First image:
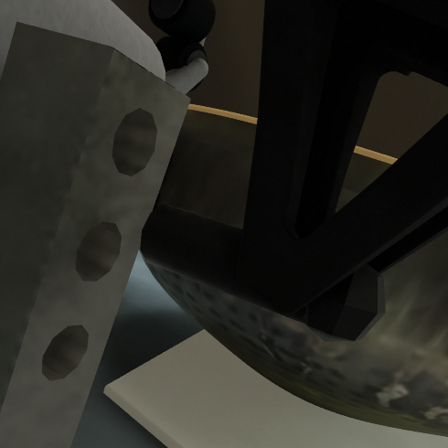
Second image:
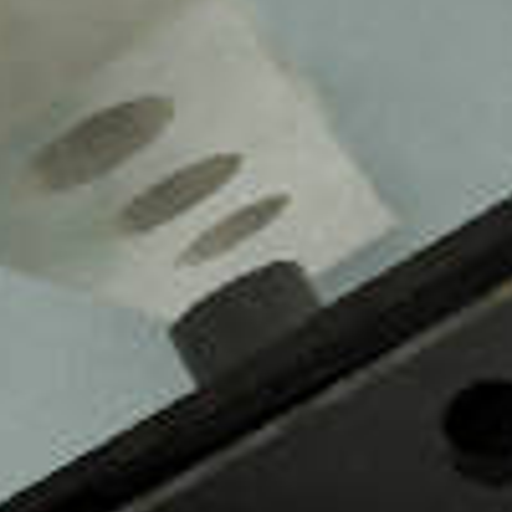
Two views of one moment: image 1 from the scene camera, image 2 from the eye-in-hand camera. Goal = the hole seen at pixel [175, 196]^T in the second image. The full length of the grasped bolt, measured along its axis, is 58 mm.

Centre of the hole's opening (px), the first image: (99, 252)
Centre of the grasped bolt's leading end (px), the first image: (159, 233)
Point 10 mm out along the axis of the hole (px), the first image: (127, 265)
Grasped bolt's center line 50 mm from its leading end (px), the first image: (344, 300)
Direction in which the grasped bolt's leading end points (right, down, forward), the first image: [-0.83, -0.33, 0.45]
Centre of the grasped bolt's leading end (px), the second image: (232, 301)
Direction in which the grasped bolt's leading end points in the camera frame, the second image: [-0.51, -0.82, 0.28]
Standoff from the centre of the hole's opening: 15.6 mm
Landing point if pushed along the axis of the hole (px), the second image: (157, 175)
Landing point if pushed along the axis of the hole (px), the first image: (114, 213)
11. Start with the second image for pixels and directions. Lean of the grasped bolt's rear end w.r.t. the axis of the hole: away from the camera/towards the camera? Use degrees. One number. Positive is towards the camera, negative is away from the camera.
4
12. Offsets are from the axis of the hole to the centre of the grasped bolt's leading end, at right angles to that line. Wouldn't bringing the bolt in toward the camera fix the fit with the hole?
No
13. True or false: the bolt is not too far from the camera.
True
